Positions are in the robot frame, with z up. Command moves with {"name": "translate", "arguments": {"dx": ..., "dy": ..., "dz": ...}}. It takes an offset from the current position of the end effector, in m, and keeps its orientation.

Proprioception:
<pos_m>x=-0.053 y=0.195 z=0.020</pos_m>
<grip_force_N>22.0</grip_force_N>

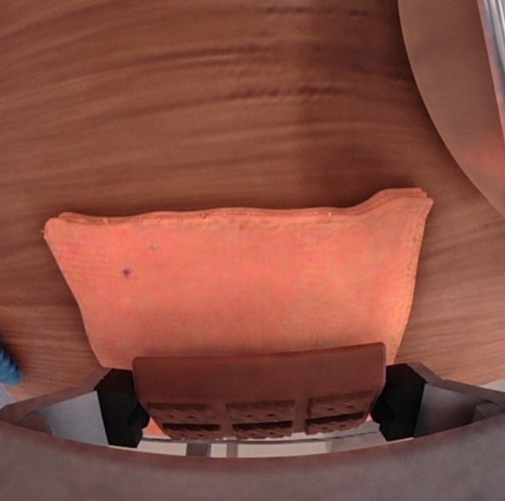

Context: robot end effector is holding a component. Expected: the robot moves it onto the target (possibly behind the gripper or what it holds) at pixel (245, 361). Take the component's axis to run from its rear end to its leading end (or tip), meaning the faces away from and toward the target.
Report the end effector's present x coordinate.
-0.053 m

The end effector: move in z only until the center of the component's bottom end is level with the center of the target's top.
{"name": "translate", "arguments": {"dx": 0.000, "dy": 0.000, "dz": -0.010}}

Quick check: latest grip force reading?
22.0 N

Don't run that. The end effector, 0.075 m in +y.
{"name": "translate", "arguments": {"dx": 0.000, "dy": 0.075, "dz": 0.000}}
